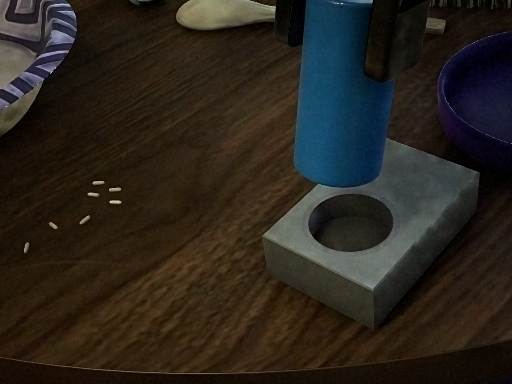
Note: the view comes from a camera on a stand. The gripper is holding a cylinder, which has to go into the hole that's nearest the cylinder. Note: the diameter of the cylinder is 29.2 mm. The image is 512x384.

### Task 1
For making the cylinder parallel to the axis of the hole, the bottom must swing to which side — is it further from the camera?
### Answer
Yes

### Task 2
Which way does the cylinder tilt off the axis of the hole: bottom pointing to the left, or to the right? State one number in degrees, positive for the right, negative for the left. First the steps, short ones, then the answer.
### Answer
Bottom at (337, 165)
50 mm back along its center line: (353, 21)
If it were straight, that would be at (328, 32)
The difference has a component of 25.5 px to the right
At about 3.42 px/mm, that's 25.5 / 3.42 = 7.5 mm
Its top leans asin(7.5 / 50) = 9° that way, so its bottom points to the left
=> -9

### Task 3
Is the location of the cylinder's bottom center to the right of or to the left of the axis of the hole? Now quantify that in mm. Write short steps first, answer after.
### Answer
Bottom at (337, 165), hole at (350, 221)
Gap along the axis ≈ 25.7 mm
Pushed straight in, it lands at (340, 222)
Its miss has a component of 9.9 px to the left
Scale that way ≈ 2.85 px/mm
Offset = 9.9 / 2.85 = 3.5 mm
=> Left, 3.5 mm

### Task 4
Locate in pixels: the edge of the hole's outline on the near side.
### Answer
(352, 251)

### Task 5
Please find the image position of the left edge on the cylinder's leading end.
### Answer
(293, 162)

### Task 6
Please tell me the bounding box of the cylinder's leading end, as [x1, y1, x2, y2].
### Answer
[293, 144, 380, 189]

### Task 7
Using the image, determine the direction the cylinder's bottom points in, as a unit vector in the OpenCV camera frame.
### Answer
[-0.04, 0.85, 0.53]

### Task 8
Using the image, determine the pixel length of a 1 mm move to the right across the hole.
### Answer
2.9

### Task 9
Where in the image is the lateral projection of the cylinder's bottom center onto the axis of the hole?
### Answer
(347, 165)
